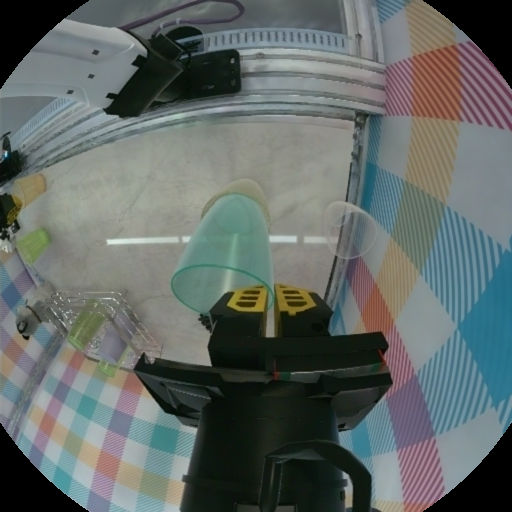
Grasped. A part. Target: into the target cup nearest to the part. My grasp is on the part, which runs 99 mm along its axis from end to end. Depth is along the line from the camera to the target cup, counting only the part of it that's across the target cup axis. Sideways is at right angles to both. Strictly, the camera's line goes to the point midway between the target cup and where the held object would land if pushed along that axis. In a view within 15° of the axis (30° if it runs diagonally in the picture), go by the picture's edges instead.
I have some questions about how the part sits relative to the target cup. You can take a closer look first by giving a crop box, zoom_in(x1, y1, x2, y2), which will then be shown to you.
zoom_in(160, 140, 370, 350)
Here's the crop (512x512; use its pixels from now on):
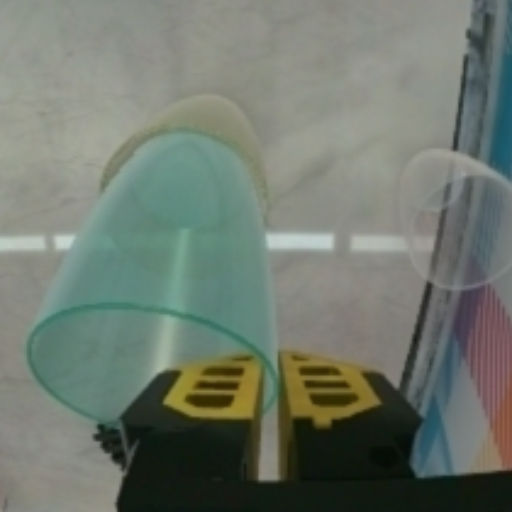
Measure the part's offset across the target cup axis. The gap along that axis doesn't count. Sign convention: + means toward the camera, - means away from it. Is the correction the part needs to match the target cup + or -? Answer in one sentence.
The correction is -.
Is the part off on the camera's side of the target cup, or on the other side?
the camera's side
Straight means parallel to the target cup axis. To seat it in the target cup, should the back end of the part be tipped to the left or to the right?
left
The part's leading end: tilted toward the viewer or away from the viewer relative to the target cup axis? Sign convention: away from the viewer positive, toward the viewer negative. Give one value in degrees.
-15
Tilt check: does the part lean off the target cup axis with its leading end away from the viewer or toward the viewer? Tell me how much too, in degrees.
15° toward
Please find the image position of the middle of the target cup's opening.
(181,208)
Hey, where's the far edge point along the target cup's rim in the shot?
(159,273)
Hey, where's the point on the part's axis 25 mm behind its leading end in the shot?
(181,219)
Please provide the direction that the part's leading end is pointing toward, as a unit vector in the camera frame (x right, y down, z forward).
[0.06, -0.76, 0.65]
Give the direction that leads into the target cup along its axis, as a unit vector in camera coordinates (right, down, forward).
[0.06, -0.55, 0.83]
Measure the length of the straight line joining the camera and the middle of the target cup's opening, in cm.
23.5 cm
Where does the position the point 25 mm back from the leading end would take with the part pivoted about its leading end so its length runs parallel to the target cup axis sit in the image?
(180,205)
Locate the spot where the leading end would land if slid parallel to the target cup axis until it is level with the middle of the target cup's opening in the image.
(192,173)
